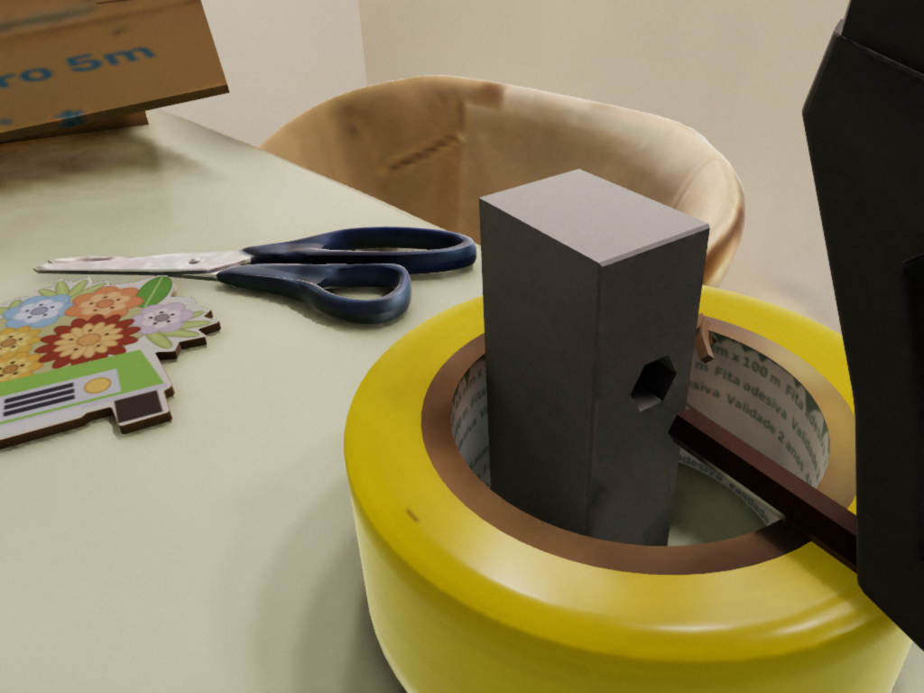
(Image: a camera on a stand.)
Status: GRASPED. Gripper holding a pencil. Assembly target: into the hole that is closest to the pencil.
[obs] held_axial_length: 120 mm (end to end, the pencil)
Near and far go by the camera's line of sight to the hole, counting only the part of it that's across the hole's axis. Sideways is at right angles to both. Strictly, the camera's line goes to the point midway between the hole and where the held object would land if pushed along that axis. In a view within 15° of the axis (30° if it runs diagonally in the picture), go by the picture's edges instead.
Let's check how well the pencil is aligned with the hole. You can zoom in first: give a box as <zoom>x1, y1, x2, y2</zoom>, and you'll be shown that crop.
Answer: <zoom>560, 300, 810, 550</zoom>
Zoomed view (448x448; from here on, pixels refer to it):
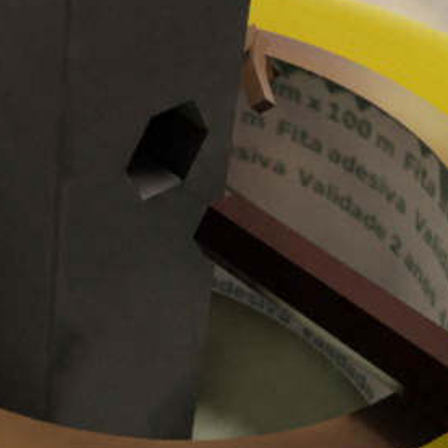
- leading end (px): (218, 223)
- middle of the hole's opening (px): (167, 150)
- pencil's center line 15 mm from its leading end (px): (331, 300)
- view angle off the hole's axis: 56.2 deg
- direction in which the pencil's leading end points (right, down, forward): [-0.52, -0.43, 0.74]
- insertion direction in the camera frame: [-0.53, -0.44, 0.73]
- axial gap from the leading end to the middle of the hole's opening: 7.9 mm
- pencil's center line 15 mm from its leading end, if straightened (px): (332, 301)
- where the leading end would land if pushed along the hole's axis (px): (165, 186)
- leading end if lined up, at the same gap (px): (222, 186)

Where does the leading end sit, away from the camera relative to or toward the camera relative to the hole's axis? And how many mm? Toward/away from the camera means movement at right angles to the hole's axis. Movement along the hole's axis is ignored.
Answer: 3.6 mm away

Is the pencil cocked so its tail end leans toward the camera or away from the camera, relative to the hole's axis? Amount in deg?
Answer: 1.2 deg toward

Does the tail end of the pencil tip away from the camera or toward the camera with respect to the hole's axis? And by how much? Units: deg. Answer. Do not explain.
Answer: 1.2 deg toward
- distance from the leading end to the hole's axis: 5.0 mm
